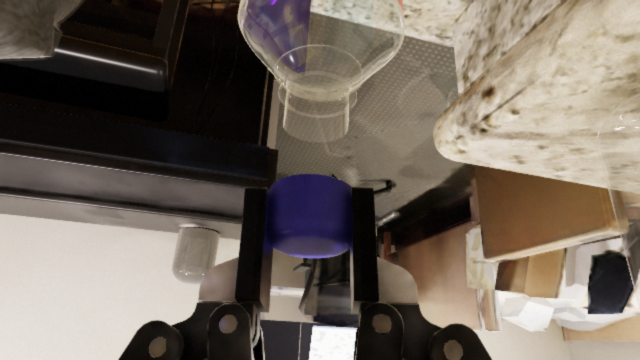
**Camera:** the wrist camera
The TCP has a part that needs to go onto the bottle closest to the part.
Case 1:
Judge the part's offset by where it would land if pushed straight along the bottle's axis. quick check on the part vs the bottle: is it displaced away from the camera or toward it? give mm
toward the camera, 1.9 mm

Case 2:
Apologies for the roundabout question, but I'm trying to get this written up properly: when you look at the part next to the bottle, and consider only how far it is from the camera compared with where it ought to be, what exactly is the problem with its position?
It's too close to the camera

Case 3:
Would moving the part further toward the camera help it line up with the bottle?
No

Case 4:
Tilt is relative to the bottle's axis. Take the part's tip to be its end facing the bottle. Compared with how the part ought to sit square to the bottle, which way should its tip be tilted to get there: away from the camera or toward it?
Toward it
